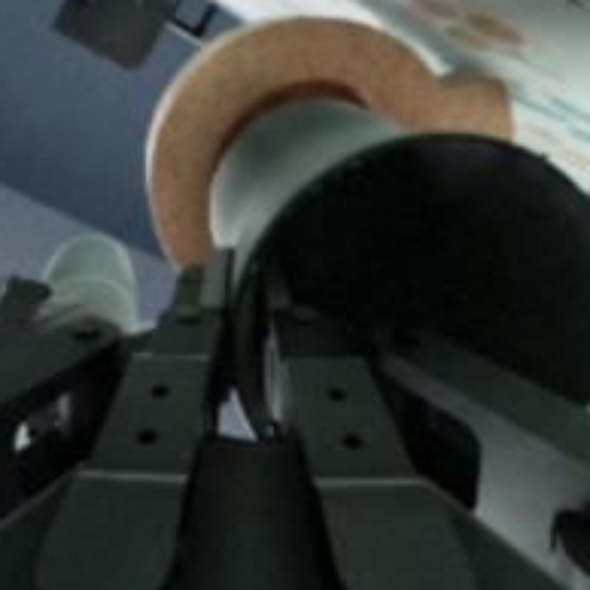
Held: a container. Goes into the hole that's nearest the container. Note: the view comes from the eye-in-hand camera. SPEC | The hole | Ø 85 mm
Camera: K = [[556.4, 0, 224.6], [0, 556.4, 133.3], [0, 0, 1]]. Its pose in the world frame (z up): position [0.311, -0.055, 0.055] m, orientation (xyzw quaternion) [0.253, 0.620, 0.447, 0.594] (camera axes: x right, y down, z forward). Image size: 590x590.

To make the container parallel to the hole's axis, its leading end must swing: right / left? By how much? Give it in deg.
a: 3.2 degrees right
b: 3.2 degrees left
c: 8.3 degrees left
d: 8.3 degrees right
b

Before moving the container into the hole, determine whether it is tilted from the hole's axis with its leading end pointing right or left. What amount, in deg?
3.2 degrees right

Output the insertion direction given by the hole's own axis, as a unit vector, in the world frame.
[1.00, 0.00, 0.00]

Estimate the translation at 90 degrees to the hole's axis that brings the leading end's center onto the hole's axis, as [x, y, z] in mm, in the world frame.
[0.0, 1.3, -5.3]

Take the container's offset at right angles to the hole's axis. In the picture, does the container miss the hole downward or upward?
It misses downward in the picture.

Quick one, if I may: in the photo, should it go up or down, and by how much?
Up, 4 mm

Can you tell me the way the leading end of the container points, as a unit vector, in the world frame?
[1.00, 0.07, 0.01]

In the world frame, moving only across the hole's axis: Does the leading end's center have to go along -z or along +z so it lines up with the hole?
-z

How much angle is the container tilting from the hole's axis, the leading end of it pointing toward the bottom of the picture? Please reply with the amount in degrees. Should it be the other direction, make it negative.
2.5

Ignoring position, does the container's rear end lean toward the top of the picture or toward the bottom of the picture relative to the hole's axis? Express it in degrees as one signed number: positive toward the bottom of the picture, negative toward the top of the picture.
-2.5

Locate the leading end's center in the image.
(314, 203)

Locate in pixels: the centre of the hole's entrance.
(312, 182)

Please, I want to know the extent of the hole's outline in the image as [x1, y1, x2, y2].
[210, 79, 408, 277]

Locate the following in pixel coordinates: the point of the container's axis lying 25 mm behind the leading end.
(334, 225)

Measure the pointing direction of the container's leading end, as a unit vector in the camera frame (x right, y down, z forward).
[-0.11, -0.18, 0.98]

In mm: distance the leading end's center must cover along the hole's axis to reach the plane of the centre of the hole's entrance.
Can't tell exactly from this far: roughly 0 to 21 mm. A closer look would settle it.

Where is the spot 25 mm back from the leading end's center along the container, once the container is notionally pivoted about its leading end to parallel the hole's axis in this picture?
(338, 228)

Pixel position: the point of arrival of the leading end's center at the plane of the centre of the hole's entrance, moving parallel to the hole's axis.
(303, 192)
